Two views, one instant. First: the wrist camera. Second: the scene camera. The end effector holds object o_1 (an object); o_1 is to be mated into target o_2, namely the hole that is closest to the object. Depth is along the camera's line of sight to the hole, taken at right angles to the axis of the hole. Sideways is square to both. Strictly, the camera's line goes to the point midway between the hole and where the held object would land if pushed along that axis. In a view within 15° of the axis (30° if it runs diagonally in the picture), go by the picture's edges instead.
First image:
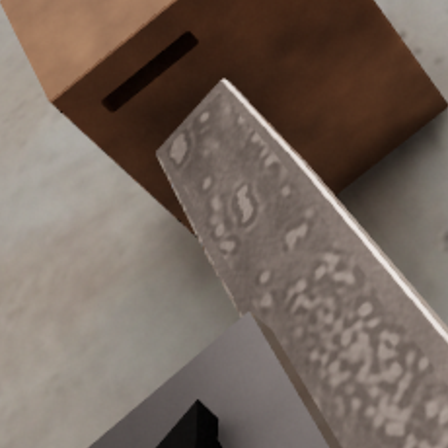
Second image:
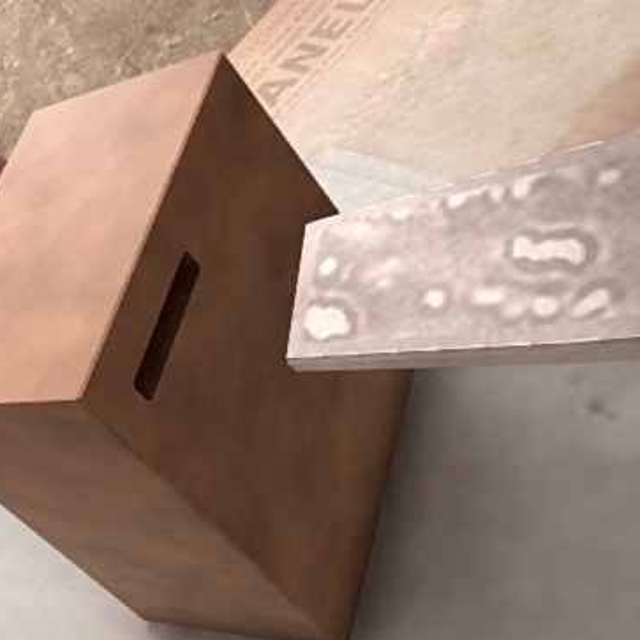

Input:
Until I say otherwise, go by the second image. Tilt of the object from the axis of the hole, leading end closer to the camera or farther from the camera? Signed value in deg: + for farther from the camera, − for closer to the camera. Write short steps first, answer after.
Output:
Leading end at [302, 295]
20 mm back along its center line: [471, 267]
If it were straight, that would be at [471, 274]
The difference has a component of 1.3 px farther from the camera
At about 3.96 px/mm, that's 1.3 / 3.96 = 0.3 mm
Its rear end leans asin(0.3 / 20) = 1° that way, so its leading end points closer to the camera
So: -1
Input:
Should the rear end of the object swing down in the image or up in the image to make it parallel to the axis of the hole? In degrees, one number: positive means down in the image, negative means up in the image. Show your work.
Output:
Leading end at [302, 295]
20 mm back along its center line: [471, 267]
If it were straight, that would be at [471, 274]
The difference has a component of 7.5 px up in the image
At about 9.36 px/mm, that's 7.5 / 9.36 = 0.8 mm
Its rear end leans asin(0.8 / 20) = 2° that way, so its leading end points down in the image
So: 2
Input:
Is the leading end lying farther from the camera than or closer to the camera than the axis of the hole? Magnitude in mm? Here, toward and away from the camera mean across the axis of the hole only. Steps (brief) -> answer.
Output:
The second image: leading end at [302, 295], hole at [168, 324]
The first image: leading end at [193, 119], hole at [149, 72]
Let g be the gap along the axis, d the offset away from the second image's camera, and s the offset downward in the second image
s ≈ -1.7 mm
In the second image it looks 16.2 mm out along the axis: 0.8 g + 0.61 d = 16.2
In the first image it looks 2.4 mm across the axis (right is positive): 0.77 d - 0.64 s = 2.4
Solving: g = 19.0 mm, d = 1.7 mm
So: 1.7 mm farther
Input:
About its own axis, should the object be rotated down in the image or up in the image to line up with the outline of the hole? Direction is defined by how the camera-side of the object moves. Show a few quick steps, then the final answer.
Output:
Across its leading end, its midline runs from [292, 368] to [312, 225]
Matched to the hole, that would run from [284, 361] to [319, 233]
So it's rolled about 10° down in the image
So: Up
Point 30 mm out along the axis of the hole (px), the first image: [203, 160]
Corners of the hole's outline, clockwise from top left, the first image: [99, 102], [188, 29], [200, 42], [111, 114]
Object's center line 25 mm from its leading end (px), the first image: [246, 194]
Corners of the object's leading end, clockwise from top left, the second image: [306, 219], [318, 231], [299, 374], [285, 363]
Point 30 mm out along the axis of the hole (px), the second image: [383, 300]
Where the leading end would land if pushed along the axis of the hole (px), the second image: [174, 310]
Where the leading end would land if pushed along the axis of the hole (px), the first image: [160, 65]
